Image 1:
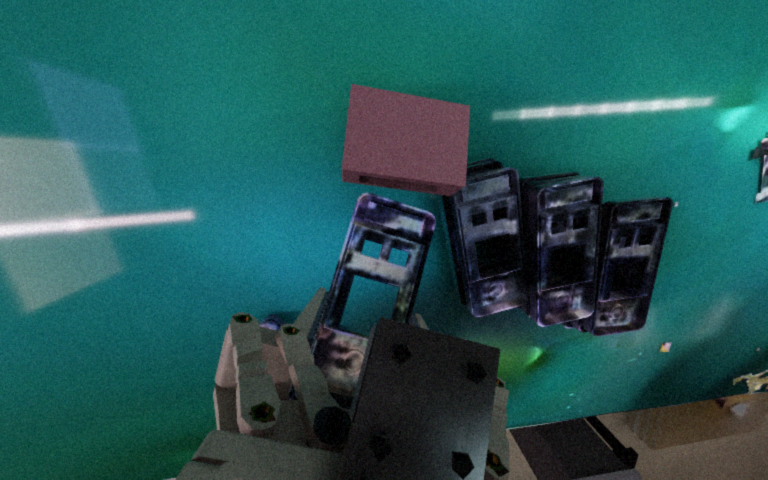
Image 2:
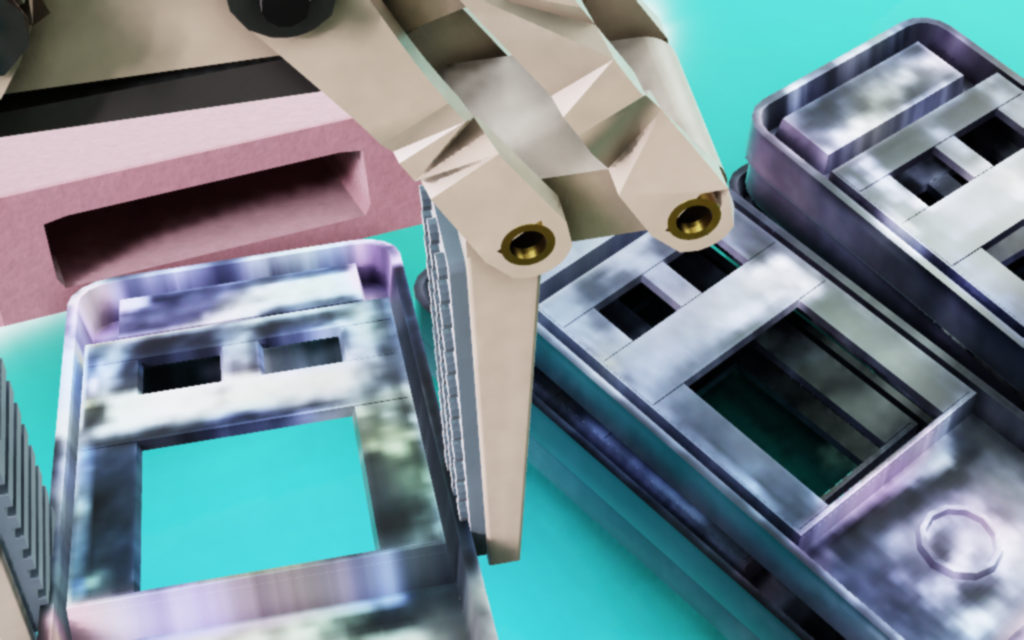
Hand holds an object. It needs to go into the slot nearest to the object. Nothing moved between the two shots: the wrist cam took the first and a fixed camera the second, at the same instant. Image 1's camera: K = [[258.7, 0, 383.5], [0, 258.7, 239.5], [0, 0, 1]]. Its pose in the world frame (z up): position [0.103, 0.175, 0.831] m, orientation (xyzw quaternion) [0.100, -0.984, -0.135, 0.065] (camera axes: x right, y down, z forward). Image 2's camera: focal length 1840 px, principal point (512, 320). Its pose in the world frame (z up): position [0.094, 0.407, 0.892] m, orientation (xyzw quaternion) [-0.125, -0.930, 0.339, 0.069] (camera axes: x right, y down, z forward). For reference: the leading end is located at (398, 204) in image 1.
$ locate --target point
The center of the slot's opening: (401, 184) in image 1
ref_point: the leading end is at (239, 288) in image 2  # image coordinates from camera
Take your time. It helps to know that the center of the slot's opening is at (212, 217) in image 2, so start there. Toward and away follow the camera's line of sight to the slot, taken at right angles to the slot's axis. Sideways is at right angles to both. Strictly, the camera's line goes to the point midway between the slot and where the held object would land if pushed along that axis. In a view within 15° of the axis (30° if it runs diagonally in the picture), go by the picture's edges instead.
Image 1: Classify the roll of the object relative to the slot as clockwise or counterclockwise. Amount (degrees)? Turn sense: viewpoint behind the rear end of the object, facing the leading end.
0 degrees
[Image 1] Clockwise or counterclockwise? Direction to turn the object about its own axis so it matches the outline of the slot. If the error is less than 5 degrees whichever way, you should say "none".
none
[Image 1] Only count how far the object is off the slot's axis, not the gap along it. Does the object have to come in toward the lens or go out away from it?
in
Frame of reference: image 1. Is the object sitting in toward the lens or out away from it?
out
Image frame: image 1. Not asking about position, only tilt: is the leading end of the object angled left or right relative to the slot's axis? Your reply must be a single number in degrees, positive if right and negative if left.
11
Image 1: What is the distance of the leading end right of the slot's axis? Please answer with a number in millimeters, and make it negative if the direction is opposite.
-1
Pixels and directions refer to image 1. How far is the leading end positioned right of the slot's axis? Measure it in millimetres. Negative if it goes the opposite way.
-1
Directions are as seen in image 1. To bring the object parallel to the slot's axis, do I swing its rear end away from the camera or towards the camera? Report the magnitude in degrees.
away, 1 degree
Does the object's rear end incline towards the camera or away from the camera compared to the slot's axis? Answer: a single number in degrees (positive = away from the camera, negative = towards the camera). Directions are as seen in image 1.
-1
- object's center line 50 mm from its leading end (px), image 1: (378, 273)
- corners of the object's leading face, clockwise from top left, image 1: (364, 191), (433, 213), (428, 216), (363, 195)
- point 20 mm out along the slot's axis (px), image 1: (398, 213)
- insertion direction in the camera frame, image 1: [0.09, -0.99, 0.12]
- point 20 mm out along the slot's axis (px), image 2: (237, 263)
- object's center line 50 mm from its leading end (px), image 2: (251, 443)
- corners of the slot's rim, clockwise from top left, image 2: (42, 221), (362, 147), (372, 214), (59, 289)
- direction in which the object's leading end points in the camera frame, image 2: [-0.17, -0.48, 0.86]
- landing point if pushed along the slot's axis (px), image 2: (225, 262)
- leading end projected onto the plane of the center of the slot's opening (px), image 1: (399, 188)
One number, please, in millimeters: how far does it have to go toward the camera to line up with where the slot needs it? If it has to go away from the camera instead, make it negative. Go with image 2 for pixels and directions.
+9 mm
